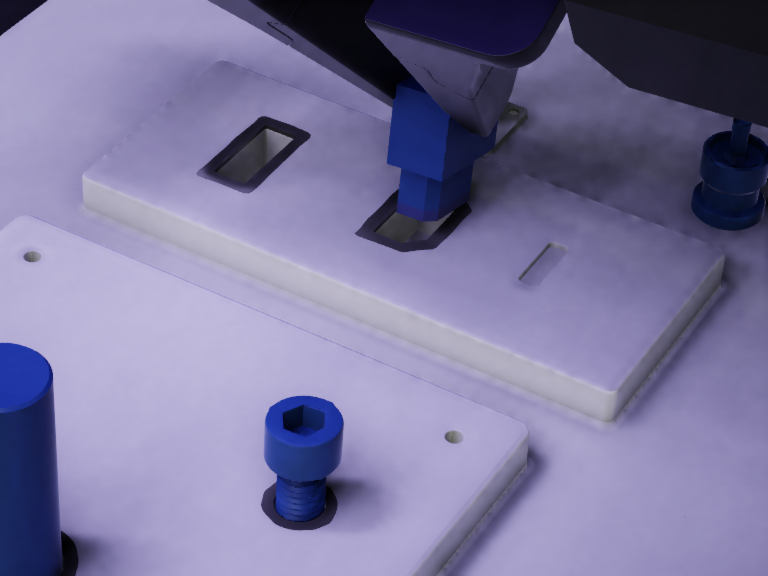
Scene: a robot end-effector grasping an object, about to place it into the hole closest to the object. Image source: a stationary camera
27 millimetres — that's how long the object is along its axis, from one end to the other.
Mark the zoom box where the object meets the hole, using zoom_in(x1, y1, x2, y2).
zoom_in(310, 110, 510, 310)
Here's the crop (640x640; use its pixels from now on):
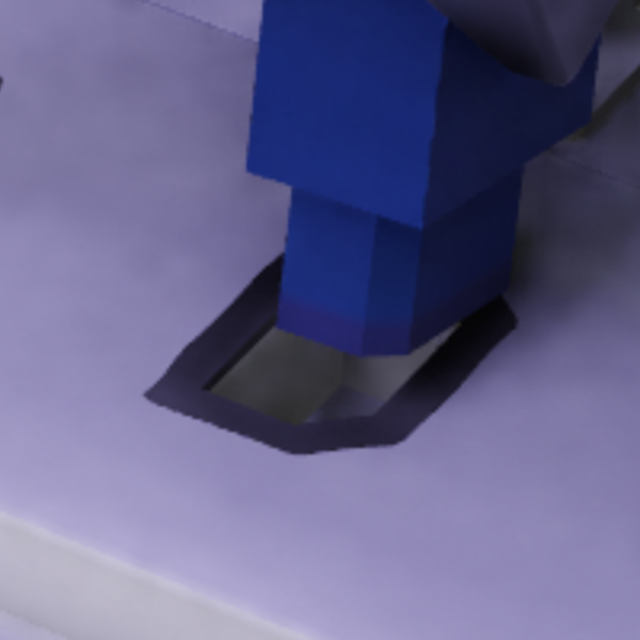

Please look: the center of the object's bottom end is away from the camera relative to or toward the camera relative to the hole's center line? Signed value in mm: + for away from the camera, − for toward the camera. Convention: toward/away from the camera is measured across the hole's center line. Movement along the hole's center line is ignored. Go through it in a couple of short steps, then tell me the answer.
Lower end at (401, 303), hole at (348, 336)
Gap along the axis ≈ 2.9 mm
Pushed straight in, it lands at (398, 341)
Its miss has a component of 1.0 px toward the camera
Scale that way ≈ 10.04 px/mm
Offset = 1.0 / 10.04 = 0.1 mm
Answer: -0.1

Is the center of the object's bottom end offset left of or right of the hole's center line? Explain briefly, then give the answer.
Lower end at (401, 303), hole at (348, 336)
Gap along the axis ≈ 2.9 mm
Pushed straight in, it lands at (398, 341)
Its miss has a component of 49.9 px right
Scale that way ≈ 16.54 px/mm
Offset = 49.9 / 16.54 = 3.0 mm
Answer: right

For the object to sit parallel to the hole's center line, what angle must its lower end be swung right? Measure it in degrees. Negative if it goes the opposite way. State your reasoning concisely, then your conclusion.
Lower end at (401, 303)
10 mm back along its center line: (418, 151)
If it were straight, that would be at (411, 169)
The difference has a component of 5.7 px right
At about 16.8 px/mm, that's 5.7 / 16.8 = 0.3 mm
Its rear end leans asin(0.3 / 10) = 2° that way, so its lower end points left
Answer: 2

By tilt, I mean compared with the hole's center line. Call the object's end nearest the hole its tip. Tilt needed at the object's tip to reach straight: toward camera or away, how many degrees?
Away, 12°
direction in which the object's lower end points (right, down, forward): [-0.09, 0.89, 0.45]
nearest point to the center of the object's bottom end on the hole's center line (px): (351, 298)
